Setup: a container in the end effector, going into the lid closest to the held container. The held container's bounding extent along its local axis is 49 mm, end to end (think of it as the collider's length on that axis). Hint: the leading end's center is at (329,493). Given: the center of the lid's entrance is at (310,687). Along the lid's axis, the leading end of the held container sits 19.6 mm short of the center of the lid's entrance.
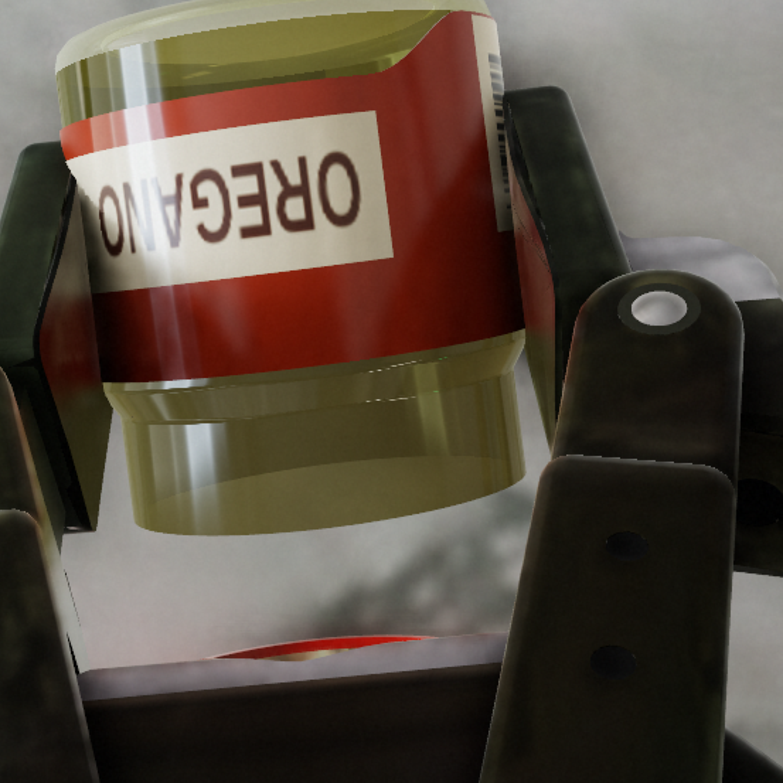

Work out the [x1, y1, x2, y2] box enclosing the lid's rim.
[111, 637, 508, 750]

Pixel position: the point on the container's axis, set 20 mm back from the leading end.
(304,299)

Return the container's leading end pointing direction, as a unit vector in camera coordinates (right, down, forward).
[0.13, 0.99, 0.04]

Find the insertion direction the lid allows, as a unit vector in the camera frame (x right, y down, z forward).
[0.11, 0.99, 0.01]

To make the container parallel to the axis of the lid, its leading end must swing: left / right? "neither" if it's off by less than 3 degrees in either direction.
neither

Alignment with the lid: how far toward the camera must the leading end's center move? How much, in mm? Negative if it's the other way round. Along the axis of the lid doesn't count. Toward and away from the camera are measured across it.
-0.1

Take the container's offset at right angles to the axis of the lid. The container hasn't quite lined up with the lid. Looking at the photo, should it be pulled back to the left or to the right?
It should be pulled back to the left.

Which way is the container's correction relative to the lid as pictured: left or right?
Left

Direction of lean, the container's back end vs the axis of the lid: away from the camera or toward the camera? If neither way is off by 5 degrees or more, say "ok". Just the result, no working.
ok

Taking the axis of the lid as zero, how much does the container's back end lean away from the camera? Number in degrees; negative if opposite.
-2

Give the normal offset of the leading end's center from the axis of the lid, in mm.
4.2
